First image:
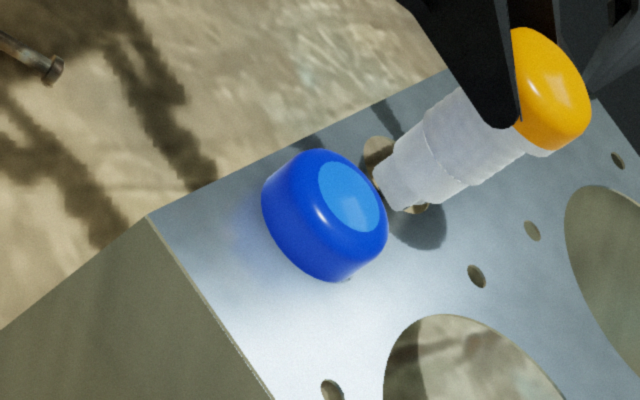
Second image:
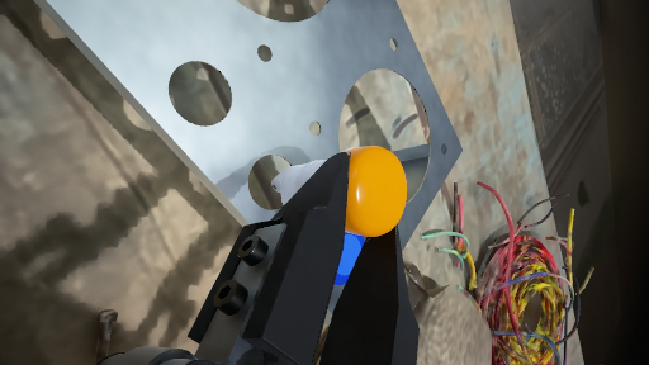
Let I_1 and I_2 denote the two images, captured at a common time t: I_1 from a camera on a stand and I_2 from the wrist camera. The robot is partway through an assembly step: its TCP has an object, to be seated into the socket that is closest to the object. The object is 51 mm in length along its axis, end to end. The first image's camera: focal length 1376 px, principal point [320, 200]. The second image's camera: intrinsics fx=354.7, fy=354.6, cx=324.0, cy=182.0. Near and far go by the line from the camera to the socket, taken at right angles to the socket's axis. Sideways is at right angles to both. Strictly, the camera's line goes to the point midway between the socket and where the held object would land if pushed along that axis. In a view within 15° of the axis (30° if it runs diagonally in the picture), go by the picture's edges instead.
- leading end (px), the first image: [394, 189]
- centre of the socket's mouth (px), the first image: [397, 174]
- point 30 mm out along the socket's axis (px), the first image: [489, 105]
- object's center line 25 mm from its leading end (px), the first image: [472, 133]
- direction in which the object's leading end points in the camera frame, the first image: [-0.66, 0.49, 0.57]
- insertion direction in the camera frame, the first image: [-0.65, 0.51, 0.57]
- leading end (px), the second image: [286, 187]
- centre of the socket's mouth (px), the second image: [273, 182]
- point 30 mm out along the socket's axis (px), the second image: [322, 184]
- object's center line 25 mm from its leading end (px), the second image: [328, 189]
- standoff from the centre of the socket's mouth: 0.4 mm
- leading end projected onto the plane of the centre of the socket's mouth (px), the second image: [285, 187]
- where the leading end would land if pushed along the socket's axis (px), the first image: [393, 190]

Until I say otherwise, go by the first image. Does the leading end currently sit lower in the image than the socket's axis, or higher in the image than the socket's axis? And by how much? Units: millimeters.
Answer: 2.4 mm lower

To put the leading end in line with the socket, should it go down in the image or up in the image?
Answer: up

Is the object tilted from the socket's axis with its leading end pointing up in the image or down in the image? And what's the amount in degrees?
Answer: 1.0 degrees up

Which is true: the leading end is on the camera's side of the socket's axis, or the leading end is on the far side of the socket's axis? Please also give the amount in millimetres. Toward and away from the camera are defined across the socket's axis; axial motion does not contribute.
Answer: 5.6 mm to the camera's side

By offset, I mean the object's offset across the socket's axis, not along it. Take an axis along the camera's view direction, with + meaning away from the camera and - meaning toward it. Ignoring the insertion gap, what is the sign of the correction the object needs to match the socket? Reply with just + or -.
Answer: +

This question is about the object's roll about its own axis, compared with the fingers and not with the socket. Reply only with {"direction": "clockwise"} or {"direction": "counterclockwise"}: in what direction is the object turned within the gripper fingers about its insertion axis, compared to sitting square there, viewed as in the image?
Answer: {"direction": "clockwise"}

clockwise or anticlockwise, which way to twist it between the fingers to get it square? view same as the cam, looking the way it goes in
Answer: anticlockwise

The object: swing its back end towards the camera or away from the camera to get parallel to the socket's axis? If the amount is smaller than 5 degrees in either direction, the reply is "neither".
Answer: neither

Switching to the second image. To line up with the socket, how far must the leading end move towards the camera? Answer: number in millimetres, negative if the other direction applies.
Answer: 5.8

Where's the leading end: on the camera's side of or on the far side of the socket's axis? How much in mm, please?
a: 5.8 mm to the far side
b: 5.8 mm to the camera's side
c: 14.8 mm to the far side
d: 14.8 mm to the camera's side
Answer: a
